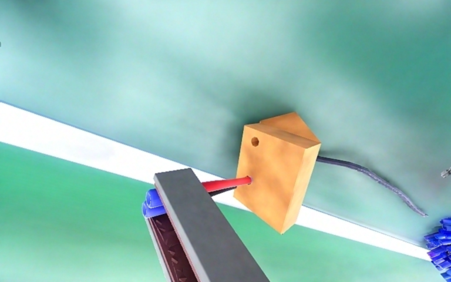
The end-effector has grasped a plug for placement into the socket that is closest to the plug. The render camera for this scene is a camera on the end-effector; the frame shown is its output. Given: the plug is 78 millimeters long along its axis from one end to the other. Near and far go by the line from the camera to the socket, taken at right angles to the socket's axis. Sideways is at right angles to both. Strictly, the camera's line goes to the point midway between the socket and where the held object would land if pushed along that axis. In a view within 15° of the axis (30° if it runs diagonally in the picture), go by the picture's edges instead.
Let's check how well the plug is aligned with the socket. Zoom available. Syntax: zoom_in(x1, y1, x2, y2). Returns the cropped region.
zoom_in(180, 130, 280, 230)
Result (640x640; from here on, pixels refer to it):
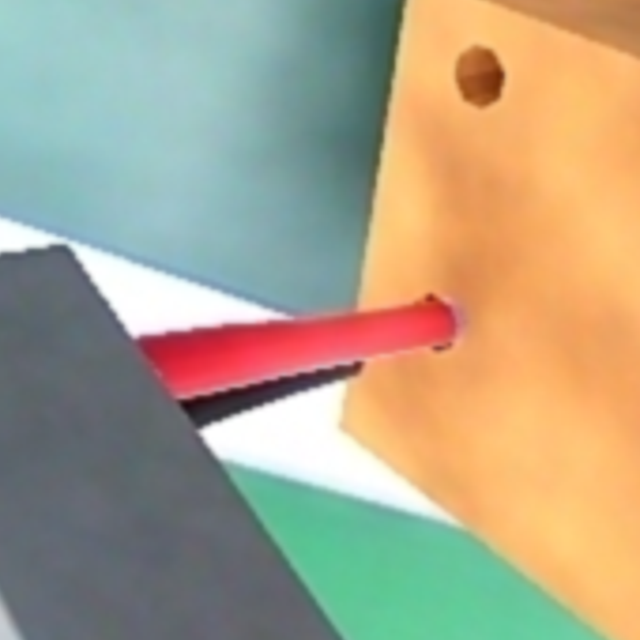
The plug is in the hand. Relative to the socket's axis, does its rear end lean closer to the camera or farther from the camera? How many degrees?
closer, 3.9 deg
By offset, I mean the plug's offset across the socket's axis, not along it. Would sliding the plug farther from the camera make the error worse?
No
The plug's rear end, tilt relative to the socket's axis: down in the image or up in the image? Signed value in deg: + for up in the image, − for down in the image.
7.1
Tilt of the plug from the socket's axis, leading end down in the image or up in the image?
down
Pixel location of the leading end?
[457, 318]
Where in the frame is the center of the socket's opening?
[433, 322]
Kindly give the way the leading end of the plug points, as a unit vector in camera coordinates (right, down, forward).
[0.75, -0.01, 0.67]
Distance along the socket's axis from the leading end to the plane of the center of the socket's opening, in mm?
1.6 mm
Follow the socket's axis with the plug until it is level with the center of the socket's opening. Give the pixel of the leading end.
[466, 314]
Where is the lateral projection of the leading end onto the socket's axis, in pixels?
[425, 326]
